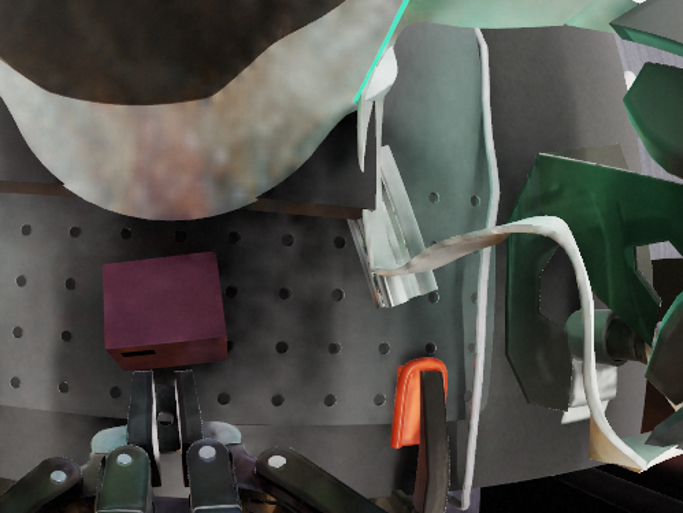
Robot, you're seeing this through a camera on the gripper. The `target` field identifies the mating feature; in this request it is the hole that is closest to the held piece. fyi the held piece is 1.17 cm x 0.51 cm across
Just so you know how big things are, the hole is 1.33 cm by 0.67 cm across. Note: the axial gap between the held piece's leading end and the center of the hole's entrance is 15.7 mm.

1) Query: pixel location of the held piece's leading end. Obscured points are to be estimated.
[162, 385]
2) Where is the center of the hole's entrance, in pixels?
[138, 353]
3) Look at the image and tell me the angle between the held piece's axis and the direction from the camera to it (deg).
77 degrees
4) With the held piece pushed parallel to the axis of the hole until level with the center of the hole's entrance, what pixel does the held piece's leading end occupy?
[159, 346]
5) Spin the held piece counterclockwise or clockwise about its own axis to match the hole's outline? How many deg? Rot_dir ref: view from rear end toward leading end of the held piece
Counterclockwise, 17 degrees
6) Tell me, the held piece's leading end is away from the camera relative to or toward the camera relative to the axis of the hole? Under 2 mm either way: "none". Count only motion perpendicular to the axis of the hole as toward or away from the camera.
Toward
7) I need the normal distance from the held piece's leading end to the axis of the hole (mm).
11.7 mm
